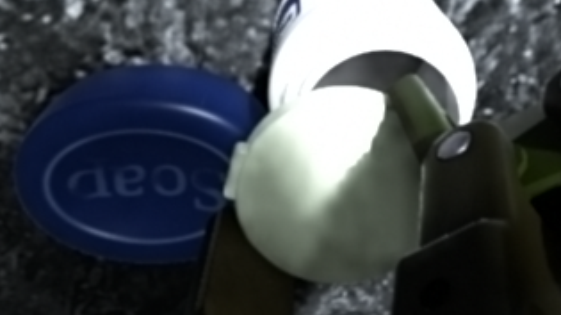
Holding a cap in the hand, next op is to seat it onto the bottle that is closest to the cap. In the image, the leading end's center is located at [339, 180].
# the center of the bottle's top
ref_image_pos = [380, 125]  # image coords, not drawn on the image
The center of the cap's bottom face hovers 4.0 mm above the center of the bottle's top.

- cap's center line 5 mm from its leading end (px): [341, 193]
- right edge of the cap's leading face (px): [440, 159]
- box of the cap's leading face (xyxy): [237, 86, 440, 263]
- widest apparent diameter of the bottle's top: 176 px
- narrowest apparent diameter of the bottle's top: 157 px
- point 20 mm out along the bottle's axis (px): [395, 171]
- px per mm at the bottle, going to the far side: 4.2
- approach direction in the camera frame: [-0.05, -0.42, 0.91]
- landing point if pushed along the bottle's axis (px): [338, 171]
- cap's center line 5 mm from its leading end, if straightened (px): [341, 193]
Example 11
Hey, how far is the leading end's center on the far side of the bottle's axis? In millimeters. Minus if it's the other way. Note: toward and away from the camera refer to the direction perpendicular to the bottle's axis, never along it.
+8.7
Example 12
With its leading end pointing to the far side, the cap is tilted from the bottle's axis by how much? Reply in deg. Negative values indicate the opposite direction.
0
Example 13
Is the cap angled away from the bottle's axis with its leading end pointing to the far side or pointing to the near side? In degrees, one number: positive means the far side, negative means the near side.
0
